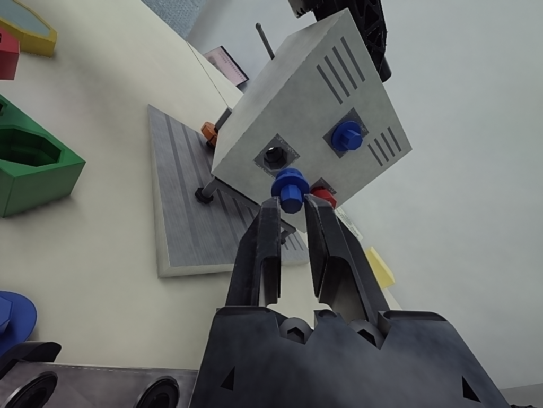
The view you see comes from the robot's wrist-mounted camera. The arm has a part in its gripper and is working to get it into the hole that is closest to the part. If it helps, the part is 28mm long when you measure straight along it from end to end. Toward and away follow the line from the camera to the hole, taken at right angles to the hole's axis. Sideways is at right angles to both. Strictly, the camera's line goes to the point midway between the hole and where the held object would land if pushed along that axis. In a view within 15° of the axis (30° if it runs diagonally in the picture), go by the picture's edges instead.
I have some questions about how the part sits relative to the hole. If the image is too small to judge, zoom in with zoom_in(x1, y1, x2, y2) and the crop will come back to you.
zoom_in(220, 140, 320, 240)
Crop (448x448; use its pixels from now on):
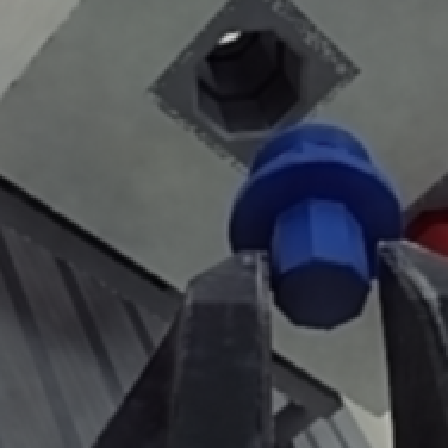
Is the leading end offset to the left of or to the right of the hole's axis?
Right
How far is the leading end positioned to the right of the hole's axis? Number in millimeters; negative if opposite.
+2.4
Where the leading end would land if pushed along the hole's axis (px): (264, 81)
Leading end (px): (309, 171)
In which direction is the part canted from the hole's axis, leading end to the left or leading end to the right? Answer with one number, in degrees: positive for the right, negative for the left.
+11.0
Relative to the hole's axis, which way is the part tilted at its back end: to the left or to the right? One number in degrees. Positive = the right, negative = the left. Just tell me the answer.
-11.0
